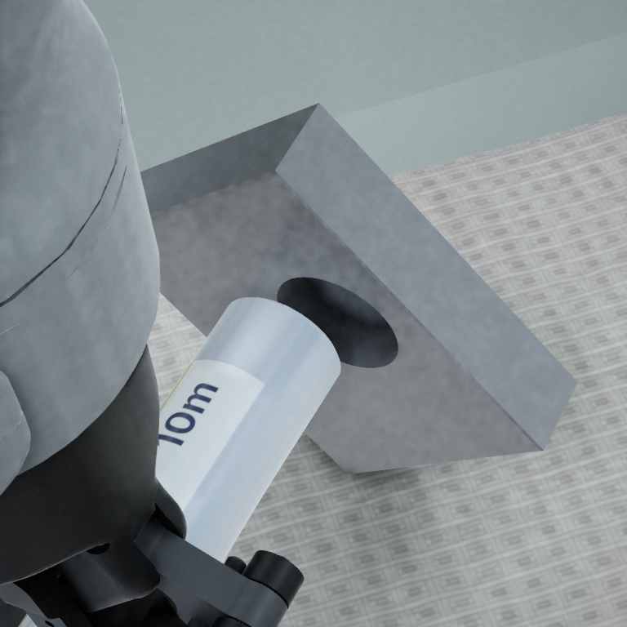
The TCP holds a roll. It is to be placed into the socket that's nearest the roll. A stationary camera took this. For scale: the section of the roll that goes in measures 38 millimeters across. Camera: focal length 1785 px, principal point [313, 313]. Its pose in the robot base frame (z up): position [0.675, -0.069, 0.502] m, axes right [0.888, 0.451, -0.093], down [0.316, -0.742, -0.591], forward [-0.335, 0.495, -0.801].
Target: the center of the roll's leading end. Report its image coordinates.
[285, 338]

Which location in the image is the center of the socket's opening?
[336, 323]

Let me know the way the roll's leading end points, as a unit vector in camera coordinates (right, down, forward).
[0.47, -0.74, 0.49]

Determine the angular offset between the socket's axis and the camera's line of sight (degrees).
60

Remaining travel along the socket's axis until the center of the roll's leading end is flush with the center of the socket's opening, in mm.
8 mm

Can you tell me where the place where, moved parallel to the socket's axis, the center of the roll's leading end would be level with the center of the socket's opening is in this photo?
[297, 317]

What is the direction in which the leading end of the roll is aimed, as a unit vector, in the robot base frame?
[0.02, 1.00, 0.00]

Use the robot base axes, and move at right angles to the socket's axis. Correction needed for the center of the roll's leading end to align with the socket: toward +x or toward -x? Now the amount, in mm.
13 mm +x

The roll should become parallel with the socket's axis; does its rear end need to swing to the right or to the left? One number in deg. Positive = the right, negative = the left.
1

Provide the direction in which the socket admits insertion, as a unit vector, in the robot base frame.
[0.00, 1.00, 0.00]

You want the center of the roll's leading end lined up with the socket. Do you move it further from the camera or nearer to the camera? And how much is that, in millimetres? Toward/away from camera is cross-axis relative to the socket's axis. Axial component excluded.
9 mm nearer

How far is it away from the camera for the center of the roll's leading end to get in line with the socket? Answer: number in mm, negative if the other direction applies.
-9

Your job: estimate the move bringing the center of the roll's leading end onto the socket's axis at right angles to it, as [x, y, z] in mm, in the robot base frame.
[13.2, 0.0, 4.2]
